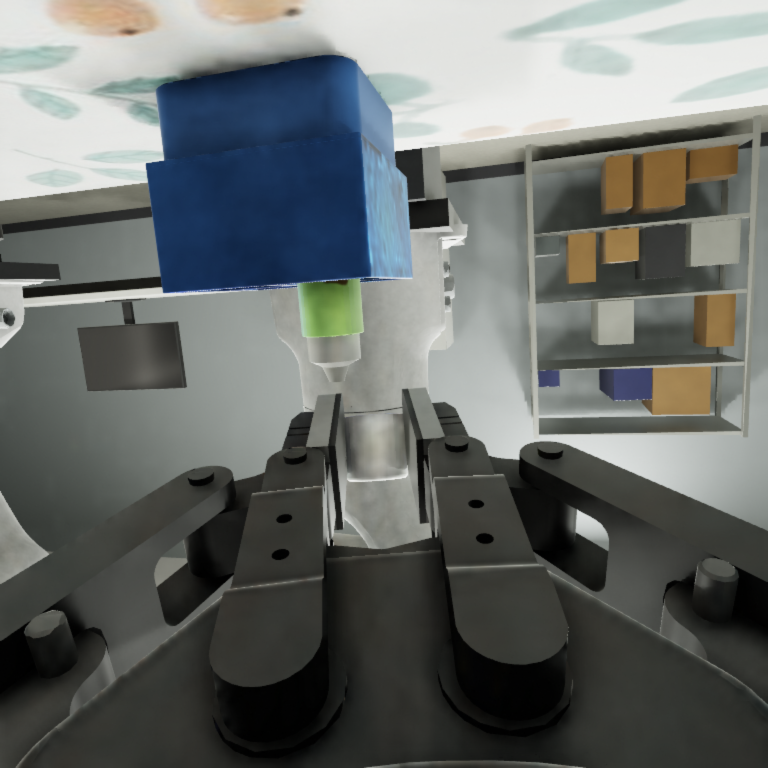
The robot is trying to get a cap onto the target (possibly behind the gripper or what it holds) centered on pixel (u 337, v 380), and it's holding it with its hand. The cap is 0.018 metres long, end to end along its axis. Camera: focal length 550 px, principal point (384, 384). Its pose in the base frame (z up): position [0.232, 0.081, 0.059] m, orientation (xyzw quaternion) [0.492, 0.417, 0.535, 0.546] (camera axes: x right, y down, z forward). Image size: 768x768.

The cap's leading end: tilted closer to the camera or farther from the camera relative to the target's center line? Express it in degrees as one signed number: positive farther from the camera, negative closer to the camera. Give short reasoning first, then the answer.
Leading end at (373, 416)
10 mm back along its center line: (375, 450)
If it were straight, that would be at (375, 448)
The difference has a component of 2.7 px closer to the camera
At about 0.97 px/mm, that's 2.7 / 0.97 = 2.8 mm
Its rear end leans asin(2.8 / 10) = 16° that way, so its leading end points farther from the camera
So: 16
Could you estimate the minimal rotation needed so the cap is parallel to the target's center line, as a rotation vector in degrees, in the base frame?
[1, 16, 0]
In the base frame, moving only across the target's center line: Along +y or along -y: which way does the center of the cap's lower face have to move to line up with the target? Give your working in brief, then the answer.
Move right ≈ -9.7 mm, along [0.15, 0.99, 0.00]
Move farther from the camera ≈ 2.4 mm, along [0.99, -0.15, 0.00]
y: -9.7 × 0.99 + 2.4 × -0.15 = -10.0 mm
So: -y
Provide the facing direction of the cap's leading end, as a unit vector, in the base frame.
[0.28, -0.03, -0.96]
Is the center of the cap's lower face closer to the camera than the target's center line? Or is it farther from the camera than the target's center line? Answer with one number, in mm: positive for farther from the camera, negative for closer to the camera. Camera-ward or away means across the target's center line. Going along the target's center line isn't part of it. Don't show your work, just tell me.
-2.4
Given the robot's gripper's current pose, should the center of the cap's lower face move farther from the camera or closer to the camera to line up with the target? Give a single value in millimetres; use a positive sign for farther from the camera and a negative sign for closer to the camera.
2.4
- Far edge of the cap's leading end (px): (372, 417)
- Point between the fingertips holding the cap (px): (374, 432)
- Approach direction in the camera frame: [-0.07, -0.98, -0.17]
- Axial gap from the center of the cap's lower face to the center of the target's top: 10.9 mm
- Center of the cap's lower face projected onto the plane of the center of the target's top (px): (370, 379)
